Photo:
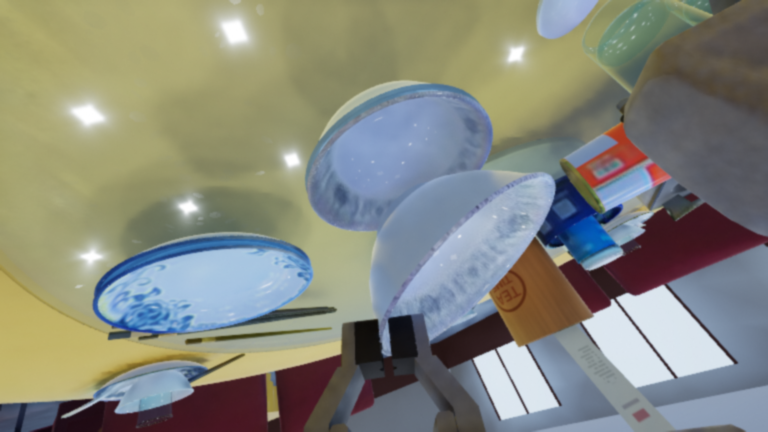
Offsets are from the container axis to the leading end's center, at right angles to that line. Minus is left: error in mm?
-7 mm
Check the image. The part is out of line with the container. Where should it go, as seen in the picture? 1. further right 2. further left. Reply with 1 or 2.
1
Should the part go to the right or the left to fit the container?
It should go to the right.
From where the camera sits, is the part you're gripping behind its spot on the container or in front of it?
Behind
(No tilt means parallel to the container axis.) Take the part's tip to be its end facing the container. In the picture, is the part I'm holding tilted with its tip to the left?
Yes
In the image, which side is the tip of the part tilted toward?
Left
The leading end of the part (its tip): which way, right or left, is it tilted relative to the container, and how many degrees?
Left, 19°
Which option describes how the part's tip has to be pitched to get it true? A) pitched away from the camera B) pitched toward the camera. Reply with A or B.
B
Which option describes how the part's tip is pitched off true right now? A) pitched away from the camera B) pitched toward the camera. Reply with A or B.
A
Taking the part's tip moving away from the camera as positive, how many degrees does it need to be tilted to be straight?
-4°
